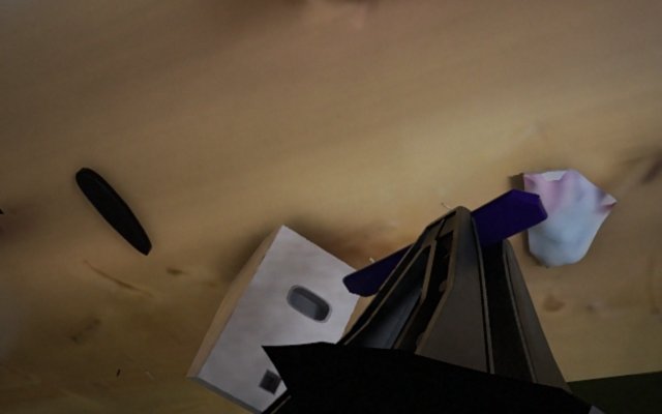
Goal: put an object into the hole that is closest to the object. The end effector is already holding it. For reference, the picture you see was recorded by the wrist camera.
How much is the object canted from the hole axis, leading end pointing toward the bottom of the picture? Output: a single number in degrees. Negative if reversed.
3

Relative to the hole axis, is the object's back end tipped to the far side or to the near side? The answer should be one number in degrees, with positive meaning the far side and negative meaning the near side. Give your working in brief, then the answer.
Leading end at (351, 289)
50 mm back along its center line: (453, 242)
If it were straight, that would be at (432, 259)
The difference has a component of 27.1 px to the far side
At about 3.27 px/mm, that's 27.1 / 3.27 = 8.3 mm
Its back end leans asin(8.3 / 50) = 10° that way, so its leading end points to the near side
Answer: 10

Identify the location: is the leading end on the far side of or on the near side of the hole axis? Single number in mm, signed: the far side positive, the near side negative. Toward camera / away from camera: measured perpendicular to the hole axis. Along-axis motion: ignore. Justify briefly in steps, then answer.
Leading end at (351, 289), hole at (309, 304)
Gap along the axis ≈ 33.8 mm
Pushed straight in, it lands at (316, 302)
Its miss has a component of 7.0 px to the far side
Scale that way ≈ 2.45 px/mm
Offset = 7.0 / 2.45 = 2.9 mm
Answer: 2.9

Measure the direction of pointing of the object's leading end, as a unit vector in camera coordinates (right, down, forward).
[-0.49, 0.36, 0.79]

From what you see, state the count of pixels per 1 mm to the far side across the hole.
2.5

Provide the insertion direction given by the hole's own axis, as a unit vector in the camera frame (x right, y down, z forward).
[-0.37, 0.28, 0.89]
